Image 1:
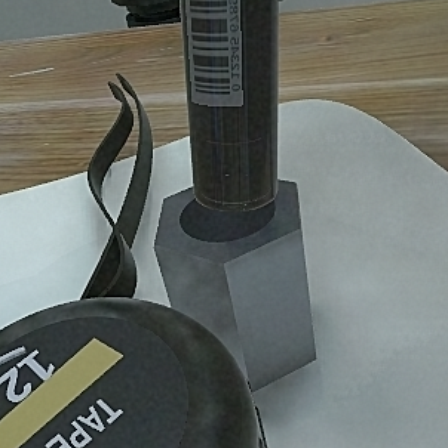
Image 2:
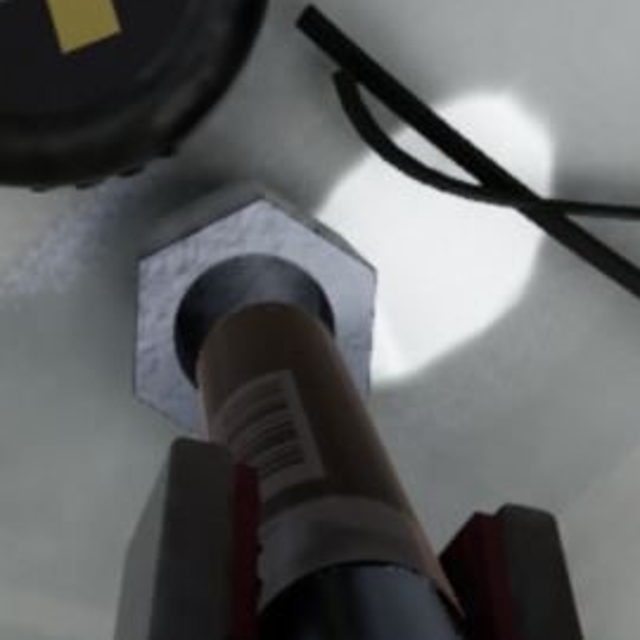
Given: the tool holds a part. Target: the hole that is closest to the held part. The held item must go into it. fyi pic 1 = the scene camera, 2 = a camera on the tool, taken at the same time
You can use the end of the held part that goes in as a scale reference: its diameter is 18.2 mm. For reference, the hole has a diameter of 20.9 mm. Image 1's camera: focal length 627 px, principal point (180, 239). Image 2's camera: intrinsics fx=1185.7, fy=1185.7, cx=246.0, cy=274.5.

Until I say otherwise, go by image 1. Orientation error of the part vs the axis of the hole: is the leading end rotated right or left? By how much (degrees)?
8 deg left

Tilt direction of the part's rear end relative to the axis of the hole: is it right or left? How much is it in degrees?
8 deg right

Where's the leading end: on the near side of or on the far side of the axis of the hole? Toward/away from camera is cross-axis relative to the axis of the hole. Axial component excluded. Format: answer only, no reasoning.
far side

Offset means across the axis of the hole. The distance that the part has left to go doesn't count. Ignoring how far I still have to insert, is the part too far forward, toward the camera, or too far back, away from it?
It's too far back.

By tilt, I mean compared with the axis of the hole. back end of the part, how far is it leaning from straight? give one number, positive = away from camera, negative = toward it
+7°

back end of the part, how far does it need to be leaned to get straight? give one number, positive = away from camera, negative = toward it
-7°

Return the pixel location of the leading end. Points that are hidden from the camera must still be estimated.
(235, 195)

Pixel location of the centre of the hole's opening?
(226, 212)

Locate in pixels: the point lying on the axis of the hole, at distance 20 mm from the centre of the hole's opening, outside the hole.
(210, 130)

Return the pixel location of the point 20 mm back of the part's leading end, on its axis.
(232, 106)

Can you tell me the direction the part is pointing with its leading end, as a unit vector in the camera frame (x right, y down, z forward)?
[0.07, 0.87, 0.48]

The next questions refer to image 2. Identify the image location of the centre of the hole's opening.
(254, 333)

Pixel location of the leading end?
(267, 363)

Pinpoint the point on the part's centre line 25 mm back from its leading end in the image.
(294, 456)

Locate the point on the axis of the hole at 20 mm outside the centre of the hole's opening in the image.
(265, 370)

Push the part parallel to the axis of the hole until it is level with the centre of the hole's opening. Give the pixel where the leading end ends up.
(266, 360)

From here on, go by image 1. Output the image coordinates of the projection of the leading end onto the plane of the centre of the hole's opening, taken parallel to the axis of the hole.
(236, 203)
